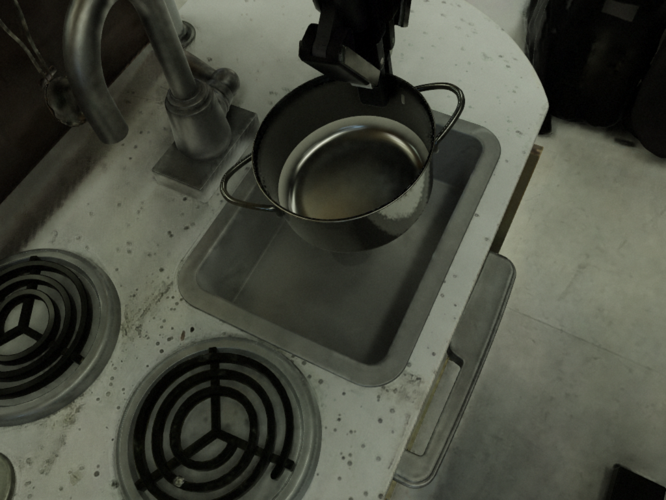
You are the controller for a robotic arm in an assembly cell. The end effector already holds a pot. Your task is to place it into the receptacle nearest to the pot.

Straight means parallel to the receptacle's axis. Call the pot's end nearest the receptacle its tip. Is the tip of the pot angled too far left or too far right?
Too far right
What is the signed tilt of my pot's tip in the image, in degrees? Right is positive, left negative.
10°
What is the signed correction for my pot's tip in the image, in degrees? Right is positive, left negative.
-10°
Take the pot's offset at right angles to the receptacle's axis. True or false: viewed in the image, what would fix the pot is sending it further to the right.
False
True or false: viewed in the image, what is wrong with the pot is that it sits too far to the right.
True
